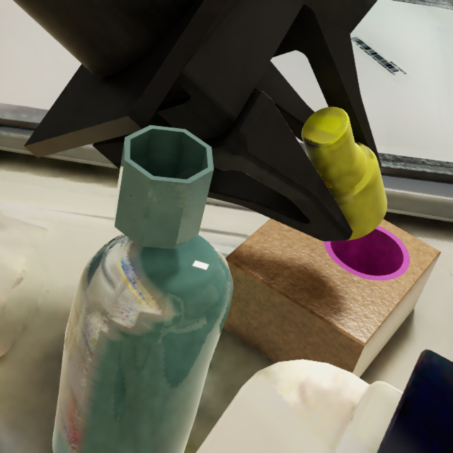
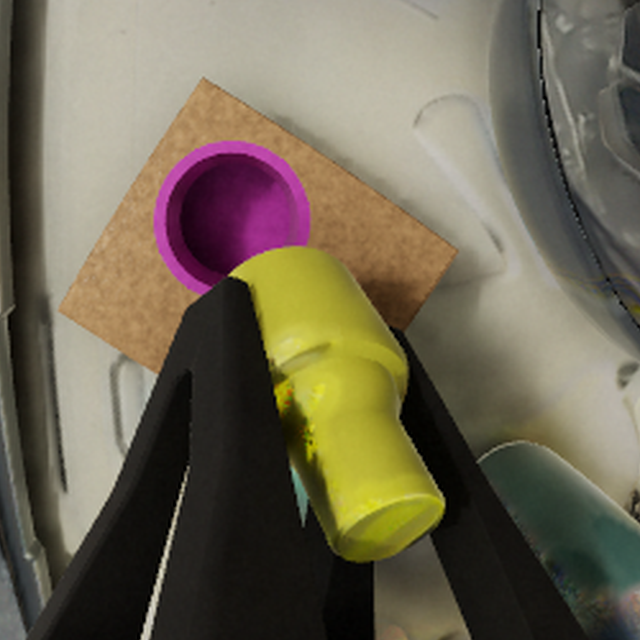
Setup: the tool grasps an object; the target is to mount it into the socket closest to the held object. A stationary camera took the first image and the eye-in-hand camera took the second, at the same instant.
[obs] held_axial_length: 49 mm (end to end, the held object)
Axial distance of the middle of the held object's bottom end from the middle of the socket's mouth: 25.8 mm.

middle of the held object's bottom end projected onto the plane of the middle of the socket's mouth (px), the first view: (329, 259)
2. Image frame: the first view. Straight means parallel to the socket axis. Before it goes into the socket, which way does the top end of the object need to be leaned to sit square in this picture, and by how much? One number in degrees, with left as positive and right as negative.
-19°
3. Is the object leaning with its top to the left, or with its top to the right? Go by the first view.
Top to the left
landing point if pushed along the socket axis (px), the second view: (275, 294)
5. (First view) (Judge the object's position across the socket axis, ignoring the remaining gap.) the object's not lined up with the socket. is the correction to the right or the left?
to the right
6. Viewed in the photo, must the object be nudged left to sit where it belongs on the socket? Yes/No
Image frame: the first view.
No
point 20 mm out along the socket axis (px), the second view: (227, 223)
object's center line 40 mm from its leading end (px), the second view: (365, 482)
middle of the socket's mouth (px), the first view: (367, 249)
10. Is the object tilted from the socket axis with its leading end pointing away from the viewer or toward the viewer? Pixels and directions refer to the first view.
away
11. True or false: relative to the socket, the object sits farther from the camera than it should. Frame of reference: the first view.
False
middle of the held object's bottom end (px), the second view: (280, 313)
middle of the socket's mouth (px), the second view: (230, 221)
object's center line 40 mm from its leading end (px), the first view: (328, 142)
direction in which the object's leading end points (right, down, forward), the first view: [0.26, 0.55, 0.80]
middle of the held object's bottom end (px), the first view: (347, 209)
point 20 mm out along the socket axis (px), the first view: (382, 211)
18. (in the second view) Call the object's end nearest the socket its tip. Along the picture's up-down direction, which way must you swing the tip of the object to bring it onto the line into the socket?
Downward
